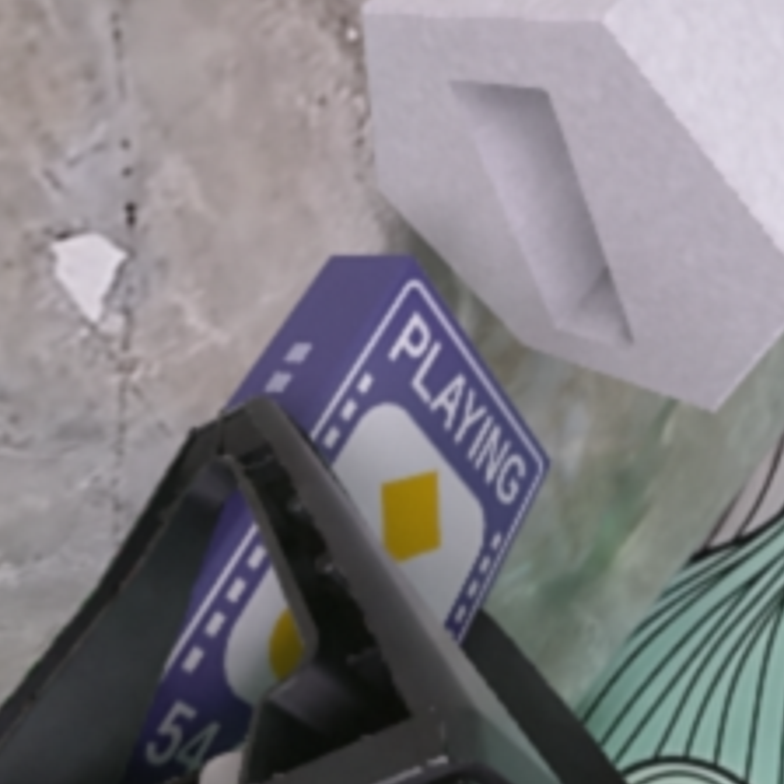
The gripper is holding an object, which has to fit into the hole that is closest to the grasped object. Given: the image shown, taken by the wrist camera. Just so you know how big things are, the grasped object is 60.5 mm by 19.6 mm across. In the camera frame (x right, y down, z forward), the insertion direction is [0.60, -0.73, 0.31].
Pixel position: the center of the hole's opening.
(552, 229)
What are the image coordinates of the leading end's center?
(451, 365)
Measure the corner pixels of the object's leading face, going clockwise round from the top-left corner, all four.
(330, 252), (413, 251), (554, 461), (478, 449)
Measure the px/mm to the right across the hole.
5.4
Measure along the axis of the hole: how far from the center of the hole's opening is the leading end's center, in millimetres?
27.5 mm
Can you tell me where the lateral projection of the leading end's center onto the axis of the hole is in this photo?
(462, 336)
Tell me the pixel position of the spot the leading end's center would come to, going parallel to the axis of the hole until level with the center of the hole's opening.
(534, 267)
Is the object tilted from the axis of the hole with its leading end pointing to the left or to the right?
left
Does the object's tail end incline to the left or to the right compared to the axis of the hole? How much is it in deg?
9 degrees right
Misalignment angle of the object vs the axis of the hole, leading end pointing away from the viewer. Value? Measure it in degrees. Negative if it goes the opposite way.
8
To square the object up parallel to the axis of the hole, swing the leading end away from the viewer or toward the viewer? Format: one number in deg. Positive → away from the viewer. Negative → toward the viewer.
-8
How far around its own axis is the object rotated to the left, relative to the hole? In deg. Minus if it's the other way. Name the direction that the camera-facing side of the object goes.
5
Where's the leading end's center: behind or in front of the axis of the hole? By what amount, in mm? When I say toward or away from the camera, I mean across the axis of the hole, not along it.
15.3 mm behind
